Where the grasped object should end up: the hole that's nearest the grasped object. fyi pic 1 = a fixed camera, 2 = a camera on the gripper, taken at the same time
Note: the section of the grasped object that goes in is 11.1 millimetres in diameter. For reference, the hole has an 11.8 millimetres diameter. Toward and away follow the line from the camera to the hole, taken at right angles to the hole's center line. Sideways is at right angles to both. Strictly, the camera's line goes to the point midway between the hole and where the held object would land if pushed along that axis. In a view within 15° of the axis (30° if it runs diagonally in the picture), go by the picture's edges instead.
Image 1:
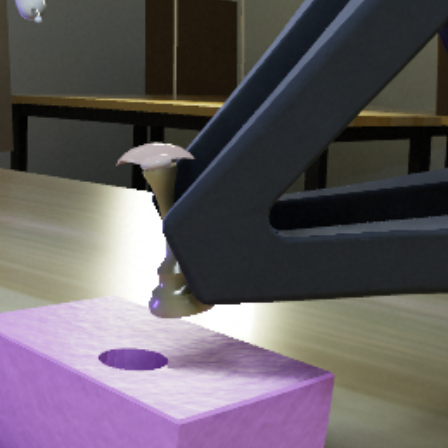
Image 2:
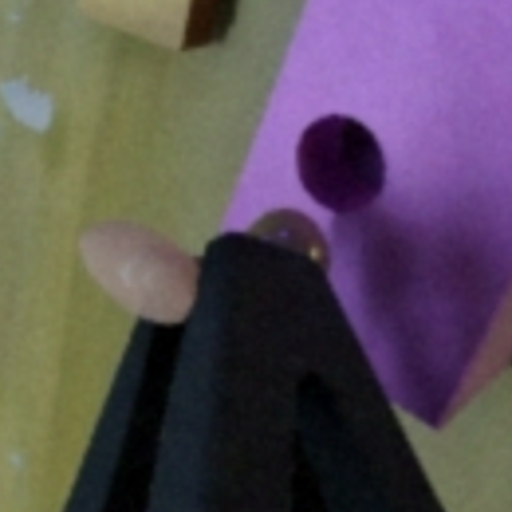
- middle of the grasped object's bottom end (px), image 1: [184, 307]
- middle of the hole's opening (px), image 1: [133, 359]
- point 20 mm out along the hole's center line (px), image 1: [140, 240]
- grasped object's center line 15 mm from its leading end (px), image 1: [168, 215]
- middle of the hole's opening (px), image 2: [339, 164]
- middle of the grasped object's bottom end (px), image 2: [291, 258]
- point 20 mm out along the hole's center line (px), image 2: [248, 204]
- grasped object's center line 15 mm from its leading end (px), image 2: [202, 267]
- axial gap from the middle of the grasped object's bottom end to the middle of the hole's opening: 10.5 mm
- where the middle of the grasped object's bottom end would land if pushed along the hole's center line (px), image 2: [335, 234]
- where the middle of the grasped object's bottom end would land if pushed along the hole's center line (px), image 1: [179, 370]
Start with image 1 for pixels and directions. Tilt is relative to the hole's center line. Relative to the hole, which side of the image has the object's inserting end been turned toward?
Right
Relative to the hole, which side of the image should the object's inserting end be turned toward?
Left
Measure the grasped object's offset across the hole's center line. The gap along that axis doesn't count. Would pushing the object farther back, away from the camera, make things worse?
No
